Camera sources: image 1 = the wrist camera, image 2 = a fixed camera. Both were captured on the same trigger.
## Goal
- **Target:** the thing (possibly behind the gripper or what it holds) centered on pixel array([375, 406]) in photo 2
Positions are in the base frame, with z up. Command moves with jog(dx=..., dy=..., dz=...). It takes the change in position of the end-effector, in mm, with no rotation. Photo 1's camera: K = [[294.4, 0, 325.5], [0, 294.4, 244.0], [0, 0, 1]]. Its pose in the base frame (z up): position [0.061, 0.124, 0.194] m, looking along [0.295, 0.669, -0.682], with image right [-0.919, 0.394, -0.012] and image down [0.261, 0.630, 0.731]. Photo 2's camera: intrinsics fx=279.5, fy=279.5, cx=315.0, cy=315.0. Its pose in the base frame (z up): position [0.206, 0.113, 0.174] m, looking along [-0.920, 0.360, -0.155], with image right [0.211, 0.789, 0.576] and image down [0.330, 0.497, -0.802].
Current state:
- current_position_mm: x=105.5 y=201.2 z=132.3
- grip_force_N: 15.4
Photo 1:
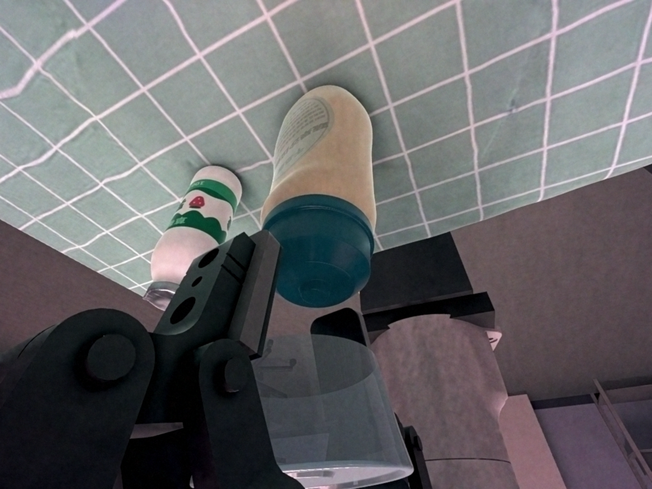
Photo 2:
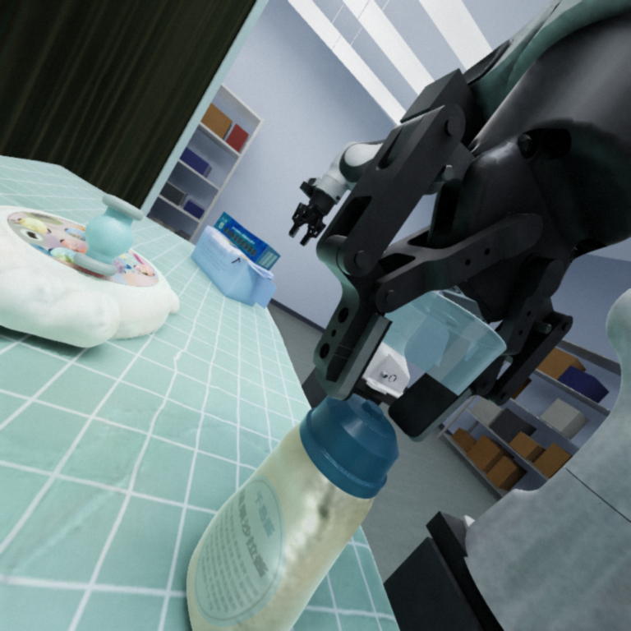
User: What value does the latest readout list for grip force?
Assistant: 15.4 N
